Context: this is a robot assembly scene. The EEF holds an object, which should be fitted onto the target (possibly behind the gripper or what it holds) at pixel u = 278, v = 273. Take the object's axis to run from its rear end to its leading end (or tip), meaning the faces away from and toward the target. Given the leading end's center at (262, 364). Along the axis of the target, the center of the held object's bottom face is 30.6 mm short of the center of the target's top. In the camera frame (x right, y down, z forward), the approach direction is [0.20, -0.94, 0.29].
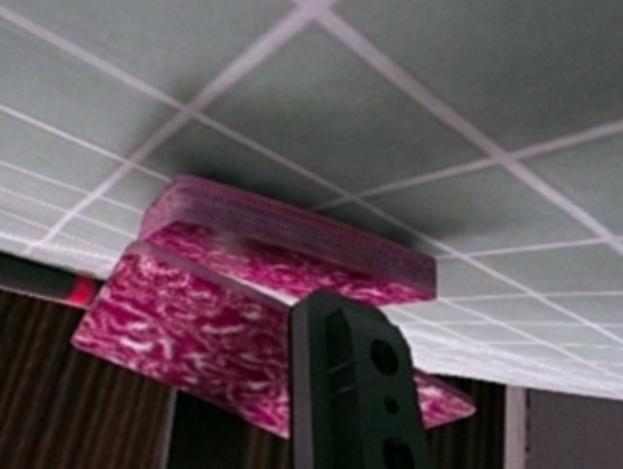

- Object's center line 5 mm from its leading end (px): (258, 382)
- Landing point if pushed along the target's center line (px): (283, 251)
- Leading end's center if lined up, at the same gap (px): (260, 365)
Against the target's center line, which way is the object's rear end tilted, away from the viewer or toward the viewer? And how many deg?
Toward, 24°
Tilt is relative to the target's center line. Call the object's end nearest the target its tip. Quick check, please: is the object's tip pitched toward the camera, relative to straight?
No
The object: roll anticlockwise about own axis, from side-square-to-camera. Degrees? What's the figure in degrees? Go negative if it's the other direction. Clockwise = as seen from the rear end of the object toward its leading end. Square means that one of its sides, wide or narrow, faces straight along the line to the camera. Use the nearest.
-26
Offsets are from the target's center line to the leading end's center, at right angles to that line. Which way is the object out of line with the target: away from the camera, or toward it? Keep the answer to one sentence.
It is out of line toward the camera.
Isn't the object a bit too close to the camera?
Yes
